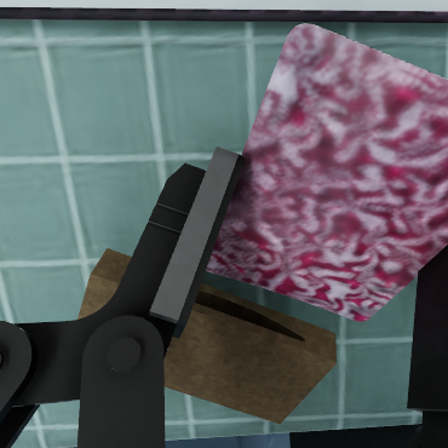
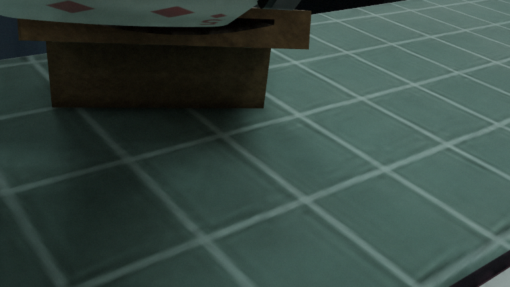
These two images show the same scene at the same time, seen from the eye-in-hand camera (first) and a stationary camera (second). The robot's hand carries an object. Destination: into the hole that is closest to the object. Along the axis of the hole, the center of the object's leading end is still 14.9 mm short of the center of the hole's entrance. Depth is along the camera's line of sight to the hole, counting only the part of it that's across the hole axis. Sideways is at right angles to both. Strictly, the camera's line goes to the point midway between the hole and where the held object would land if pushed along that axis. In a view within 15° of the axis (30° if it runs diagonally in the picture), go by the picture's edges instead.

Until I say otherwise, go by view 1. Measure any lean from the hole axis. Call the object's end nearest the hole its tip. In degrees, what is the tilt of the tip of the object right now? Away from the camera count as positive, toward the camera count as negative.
+12°
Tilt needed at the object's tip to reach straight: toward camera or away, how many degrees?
Toward, 12°
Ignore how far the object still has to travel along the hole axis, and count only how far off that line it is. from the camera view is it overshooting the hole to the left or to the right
to the right
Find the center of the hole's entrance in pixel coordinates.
(223, 305)
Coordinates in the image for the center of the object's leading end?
(282, 295)
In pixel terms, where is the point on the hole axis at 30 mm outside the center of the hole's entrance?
(257, 245)
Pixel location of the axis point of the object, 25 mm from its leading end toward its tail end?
(312, 254)
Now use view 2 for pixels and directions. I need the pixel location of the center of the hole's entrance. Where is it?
(173, 25)
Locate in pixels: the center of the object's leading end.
(119, 23)
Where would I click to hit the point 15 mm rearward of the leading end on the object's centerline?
(121, 12)
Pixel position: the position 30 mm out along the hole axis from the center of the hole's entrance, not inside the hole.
(182, 30)
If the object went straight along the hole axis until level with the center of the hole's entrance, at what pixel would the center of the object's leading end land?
(120, 21)
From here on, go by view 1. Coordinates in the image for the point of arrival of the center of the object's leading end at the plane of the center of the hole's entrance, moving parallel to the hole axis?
(264, 322)
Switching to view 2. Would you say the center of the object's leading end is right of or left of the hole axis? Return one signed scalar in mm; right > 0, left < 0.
-15.1
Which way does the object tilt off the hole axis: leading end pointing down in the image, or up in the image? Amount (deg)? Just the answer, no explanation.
11° down
